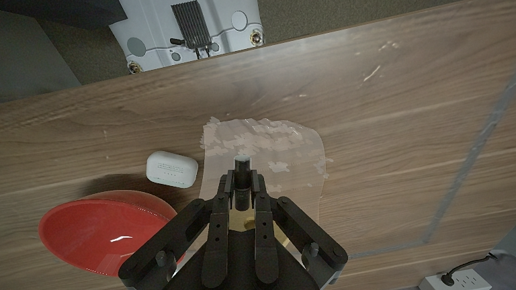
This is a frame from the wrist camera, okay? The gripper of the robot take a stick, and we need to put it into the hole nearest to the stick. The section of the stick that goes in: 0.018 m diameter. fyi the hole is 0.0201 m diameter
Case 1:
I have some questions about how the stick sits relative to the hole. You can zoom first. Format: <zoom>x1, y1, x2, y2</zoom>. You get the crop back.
<zoom>180, 140, 300, 260</zoom>
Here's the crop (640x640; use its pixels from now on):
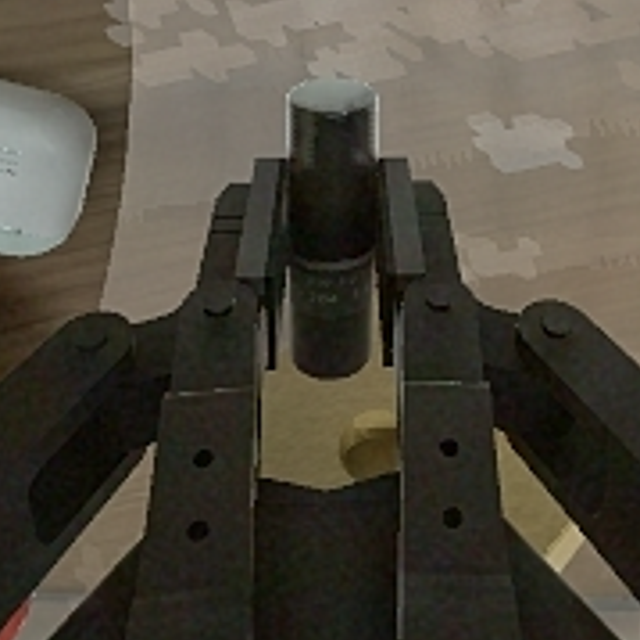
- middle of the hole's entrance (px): [380, 447]
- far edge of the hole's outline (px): [381, 410]
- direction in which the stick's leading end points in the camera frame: [-0.04, 0.95, 0.30]
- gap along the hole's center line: 31.8 mm
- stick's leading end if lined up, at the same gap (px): [388, 354]
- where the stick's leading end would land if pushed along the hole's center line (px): [327, 447]

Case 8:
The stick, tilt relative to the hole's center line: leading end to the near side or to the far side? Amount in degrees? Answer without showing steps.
near side, 10°

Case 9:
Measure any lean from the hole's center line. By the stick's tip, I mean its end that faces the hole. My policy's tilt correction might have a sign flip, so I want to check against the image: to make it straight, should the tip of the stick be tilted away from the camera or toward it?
The tip should be tilted away from the camera.

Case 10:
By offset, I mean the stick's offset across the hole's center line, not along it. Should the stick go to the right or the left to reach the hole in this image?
The right

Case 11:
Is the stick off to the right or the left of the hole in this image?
The left
